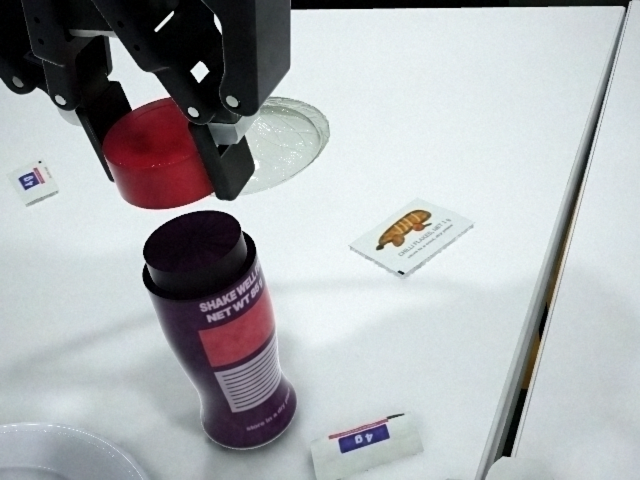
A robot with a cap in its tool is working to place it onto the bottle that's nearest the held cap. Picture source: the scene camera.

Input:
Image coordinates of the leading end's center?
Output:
(178,170)
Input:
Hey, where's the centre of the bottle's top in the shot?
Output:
(191,240)
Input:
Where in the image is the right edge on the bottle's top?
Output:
(240,224)
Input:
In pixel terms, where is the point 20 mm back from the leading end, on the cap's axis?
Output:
(163,128)
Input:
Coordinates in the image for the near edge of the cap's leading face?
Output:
(190,204)
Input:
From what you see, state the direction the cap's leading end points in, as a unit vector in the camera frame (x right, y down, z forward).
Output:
[0.19, 0.75, 0.63]
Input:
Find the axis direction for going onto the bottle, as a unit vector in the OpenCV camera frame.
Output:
[0.18, 0.79, 0.59]
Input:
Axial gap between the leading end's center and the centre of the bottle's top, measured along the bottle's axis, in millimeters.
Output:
33 mm
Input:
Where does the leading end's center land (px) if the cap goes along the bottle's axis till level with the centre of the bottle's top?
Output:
(200,235)
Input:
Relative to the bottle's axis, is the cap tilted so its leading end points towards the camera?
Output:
no
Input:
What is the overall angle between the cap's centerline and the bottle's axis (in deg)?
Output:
3°
